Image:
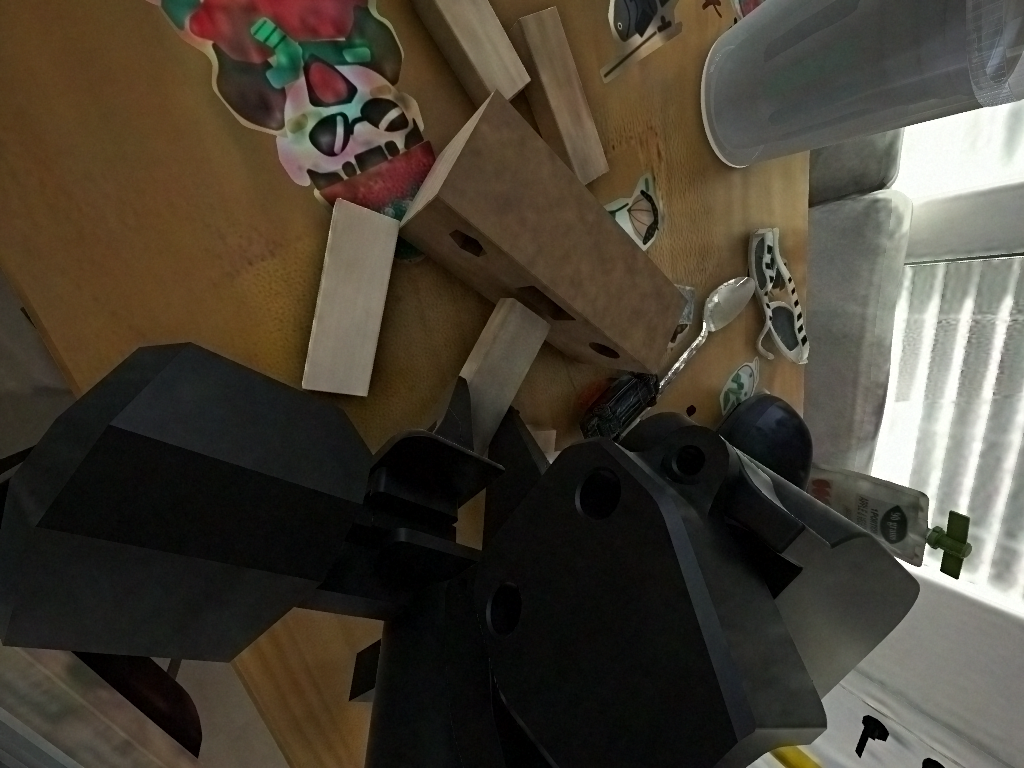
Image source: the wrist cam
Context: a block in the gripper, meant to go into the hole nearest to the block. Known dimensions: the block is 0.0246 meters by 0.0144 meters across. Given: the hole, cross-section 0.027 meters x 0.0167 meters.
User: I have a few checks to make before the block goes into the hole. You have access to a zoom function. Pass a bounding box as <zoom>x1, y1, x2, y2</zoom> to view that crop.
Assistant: <zoom>430, 220, 650, 440</zoom>
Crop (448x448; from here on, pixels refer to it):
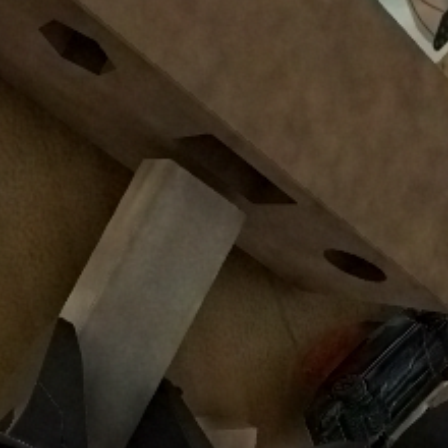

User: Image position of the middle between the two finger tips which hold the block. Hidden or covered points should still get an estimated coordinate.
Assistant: (95, 360)

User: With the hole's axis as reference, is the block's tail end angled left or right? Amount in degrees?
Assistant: left, 1°

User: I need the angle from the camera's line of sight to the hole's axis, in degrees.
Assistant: 71°

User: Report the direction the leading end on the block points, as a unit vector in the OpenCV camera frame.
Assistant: [0.47, -0.88, 0.05]

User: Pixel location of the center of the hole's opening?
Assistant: (234, 171)

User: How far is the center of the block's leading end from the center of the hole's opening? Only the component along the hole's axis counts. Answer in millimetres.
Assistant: 3.1 mm

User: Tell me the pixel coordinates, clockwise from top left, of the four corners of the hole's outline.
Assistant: (168, 139), (210, 133), (299, 204), (253, 204)

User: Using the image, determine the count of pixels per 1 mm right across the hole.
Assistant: 4.6

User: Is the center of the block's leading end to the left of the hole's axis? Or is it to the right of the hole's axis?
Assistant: left

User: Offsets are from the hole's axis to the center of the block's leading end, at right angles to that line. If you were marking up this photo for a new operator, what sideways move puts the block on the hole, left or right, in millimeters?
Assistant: Right, 6.1 mm

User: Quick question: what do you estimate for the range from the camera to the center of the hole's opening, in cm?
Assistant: 16.6 cm

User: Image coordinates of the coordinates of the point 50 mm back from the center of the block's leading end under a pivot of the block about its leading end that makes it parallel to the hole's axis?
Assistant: (97, 379)

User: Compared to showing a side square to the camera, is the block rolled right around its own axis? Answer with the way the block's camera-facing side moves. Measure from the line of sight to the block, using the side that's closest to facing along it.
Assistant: yes

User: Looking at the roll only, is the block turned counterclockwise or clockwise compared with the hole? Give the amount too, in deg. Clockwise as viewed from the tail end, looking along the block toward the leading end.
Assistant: counterclockwise, 1°

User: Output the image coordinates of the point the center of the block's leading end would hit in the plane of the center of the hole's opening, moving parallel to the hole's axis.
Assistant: (201, 175)

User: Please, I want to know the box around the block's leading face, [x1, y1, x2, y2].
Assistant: [141, 157, 250, 215]

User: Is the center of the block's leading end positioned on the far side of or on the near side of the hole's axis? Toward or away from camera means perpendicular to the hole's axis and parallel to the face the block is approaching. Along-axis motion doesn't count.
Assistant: far side
